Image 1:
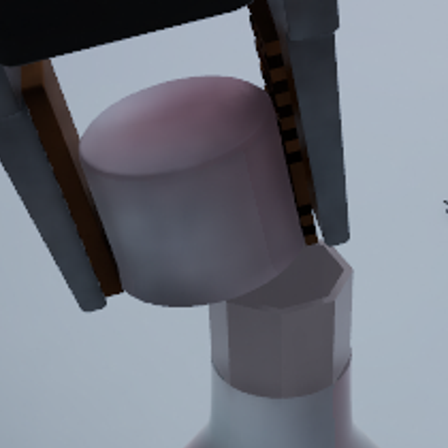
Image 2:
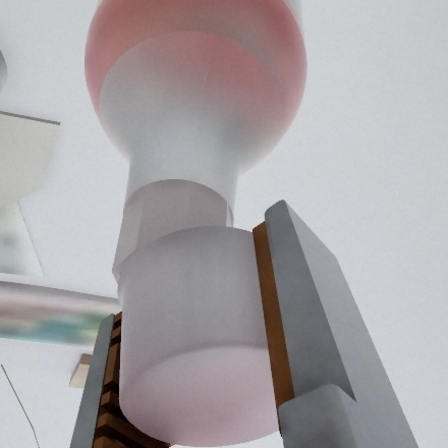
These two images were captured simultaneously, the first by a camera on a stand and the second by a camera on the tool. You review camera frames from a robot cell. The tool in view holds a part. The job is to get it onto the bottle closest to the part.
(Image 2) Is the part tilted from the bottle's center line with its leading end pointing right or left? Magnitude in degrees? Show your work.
Leading end at [205, 292]
20 mm back along its center line: [217, 390]
If it were straight, that would be at [198, 397]
The difference has a component of 16.8 px right
At about 6.48 px/mm, that's 16.8 / 6.48 = 2.6 mm
Its tail end leans asin(2.6 / 20) = 7° that way, so its leading end points left
Final answer: left, 7°
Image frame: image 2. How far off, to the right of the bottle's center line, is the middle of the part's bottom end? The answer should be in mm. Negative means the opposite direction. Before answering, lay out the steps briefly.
Leading end at [205, 292], bottle at [170, 283]
Gap along the axis ≈ 8.4 mm
Pushed straight on, it lands at [208, 256]
Its miss has a component of 34.8 px right
Scale that way ≈ 5.09 px/mm
Offset = 34.8 / 5.09 = 6.8 mm
Final answer: 6.8
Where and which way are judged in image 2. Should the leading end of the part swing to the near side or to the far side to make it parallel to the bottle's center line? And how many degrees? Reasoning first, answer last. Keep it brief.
If it were straight, the part would be seen about 55° from end-on
It's seen about 48° from end-on
Its tail end leans 55 - 48 = 7° to the near side, so its leading end points to the far side
Final answer: near side, 7°
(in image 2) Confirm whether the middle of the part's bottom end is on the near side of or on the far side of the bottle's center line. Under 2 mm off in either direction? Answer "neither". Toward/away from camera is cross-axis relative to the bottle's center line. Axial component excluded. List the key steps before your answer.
Image 2: leading end at [205, 292], bottle at [170, 283]
Image 1: leading end at [209, 243], bottle at [280, 270]
Let g be the gap along the axis, d the offset away from image 2's camera, and s the offset to the right in image 2
s ≈ 6.8 mm
In image 2 it looks 1.0 mm out along the axis: 0.82 g + 0.58 d - 0.02 s = 1.0
In image 1 it looks -11.2 mm across the axis (right is positive): 0.57 d - 0.82 s = -11.2
Solving: g = 8.4 mm, d = -9.9 mm
Final answer: near side
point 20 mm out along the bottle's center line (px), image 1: [279, 165]
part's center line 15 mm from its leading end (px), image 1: [186, 163]
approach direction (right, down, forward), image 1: [0.00, 0.83, 0.56]
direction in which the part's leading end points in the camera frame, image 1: [0.19, 0.79, 0.58]
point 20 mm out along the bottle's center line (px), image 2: [160, 372]
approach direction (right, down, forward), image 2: [0.08, -0.79, 0.60]
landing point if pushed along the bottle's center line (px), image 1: [211, 286]
